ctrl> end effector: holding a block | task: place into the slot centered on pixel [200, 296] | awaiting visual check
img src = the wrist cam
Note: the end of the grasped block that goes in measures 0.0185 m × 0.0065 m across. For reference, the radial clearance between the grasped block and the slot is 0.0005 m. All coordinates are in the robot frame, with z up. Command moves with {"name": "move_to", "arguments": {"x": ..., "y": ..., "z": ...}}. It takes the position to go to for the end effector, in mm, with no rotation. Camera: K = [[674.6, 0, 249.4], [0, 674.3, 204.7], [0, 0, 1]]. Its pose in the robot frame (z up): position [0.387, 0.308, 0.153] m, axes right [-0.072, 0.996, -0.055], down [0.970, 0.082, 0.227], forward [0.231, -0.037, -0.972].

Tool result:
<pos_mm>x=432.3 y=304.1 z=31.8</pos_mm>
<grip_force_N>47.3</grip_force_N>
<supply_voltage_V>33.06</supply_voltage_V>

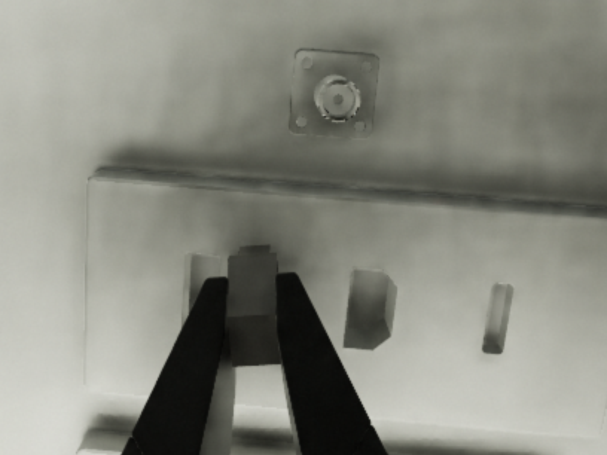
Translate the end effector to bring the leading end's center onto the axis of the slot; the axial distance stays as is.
{"name": "move_to", "arguments": {"x": 436.6, "y": 291.6, "z": 31.8}}
